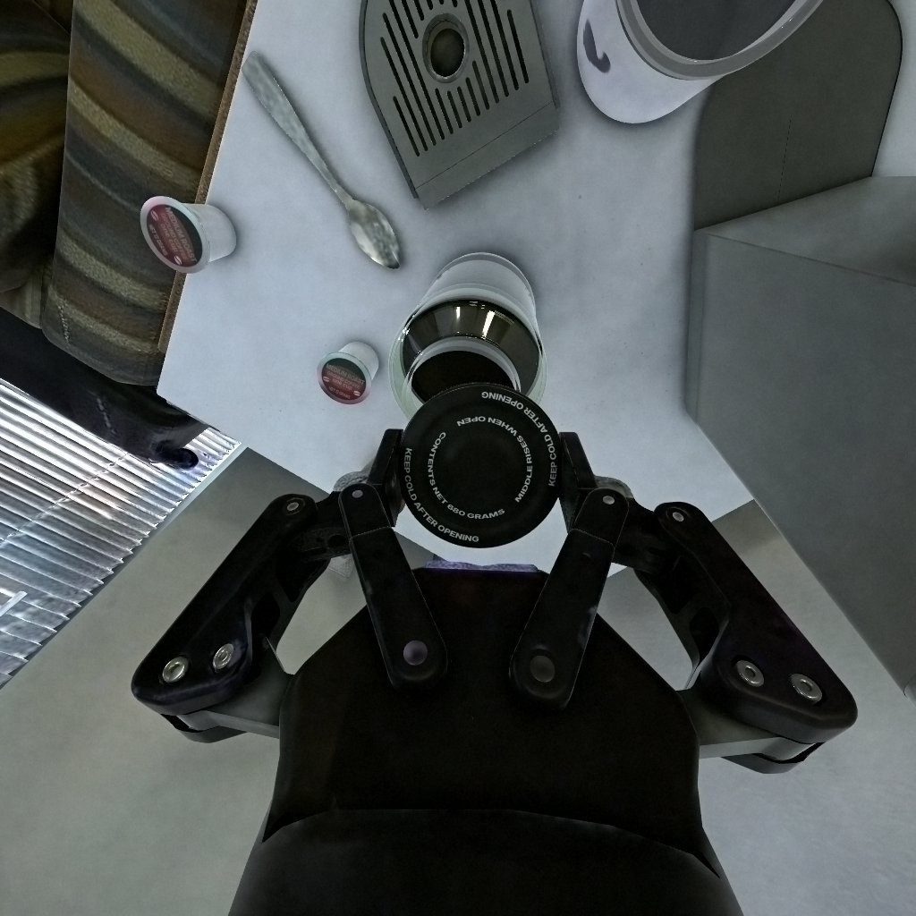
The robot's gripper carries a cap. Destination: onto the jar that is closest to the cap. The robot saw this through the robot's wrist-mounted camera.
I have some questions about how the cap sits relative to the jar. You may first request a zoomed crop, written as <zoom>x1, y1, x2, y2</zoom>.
<zoom>320, 280, 630, 590</zoom>
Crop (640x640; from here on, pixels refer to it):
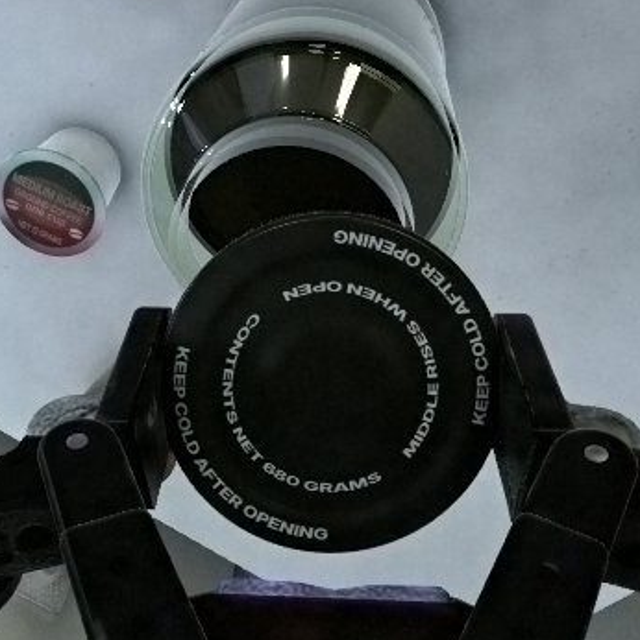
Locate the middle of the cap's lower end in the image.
(329, 380)
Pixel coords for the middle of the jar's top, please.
(290, 257)
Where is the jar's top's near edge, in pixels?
(305, 136)
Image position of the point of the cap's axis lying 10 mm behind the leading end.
(329, 389)
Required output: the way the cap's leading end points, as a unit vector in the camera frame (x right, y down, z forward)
[0.04, -0.15, 0.99]
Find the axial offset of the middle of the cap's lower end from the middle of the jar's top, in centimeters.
4.2 cm
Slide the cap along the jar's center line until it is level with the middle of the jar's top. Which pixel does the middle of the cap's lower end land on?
(338, 277)
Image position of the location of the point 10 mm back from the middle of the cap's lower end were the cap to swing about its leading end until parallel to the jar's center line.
(325, 412)
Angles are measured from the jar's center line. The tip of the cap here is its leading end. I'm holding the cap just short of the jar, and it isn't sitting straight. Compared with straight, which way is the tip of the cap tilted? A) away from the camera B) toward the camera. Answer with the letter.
A
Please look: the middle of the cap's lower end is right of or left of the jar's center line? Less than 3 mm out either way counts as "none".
right
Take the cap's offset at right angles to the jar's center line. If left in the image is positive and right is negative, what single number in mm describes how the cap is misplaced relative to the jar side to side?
-13 mm
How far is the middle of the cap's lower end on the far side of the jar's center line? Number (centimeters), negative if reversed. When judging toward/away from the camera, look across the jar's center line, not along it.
0.4
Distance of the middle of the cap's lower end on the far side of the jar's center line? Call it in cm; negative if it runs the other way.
0.4
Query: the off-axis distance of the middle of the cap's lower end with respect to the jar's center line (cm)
1.3 cm
